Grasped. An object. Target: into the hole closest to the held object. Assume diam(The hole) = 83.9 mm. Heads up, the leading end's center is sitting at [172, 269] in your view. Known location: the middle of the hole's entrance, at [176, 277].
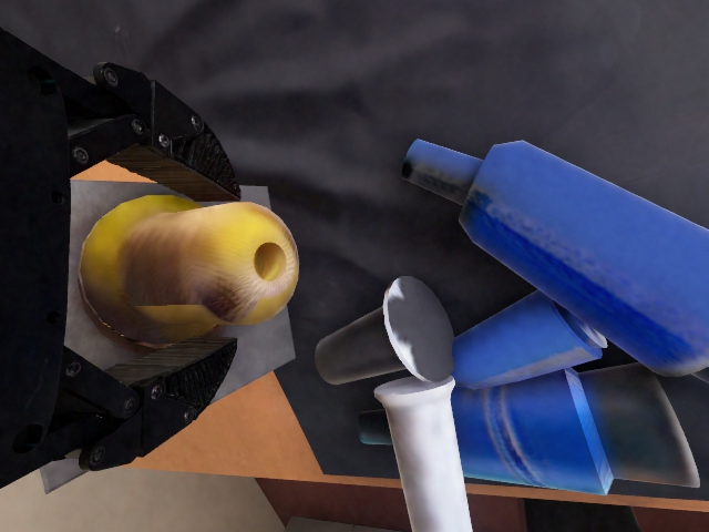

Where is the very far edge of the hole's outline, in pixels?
[238, 273]
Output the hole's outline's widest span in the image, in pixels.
149 px
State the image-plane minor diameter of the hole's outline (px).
139 px
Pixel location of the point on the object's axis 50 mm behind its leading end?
[218, 265]
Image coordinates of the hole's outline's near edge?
[88, 284]
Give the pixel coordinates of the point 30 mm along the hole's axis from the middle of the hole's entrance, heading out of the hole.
[201, 276]
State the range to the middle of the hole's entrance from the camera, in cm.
22.3 cm
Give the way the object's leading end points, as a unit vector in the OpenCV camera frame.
[-0.79, 0.04, 0.61]
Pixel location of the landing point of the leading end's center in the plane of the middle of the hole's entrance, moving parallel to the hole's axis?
[164, 270]
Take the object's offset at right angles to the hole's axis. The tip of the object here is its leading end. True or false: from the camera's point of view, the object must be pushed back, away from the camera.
True
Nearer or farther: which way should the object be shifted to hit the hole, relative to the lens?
Farther
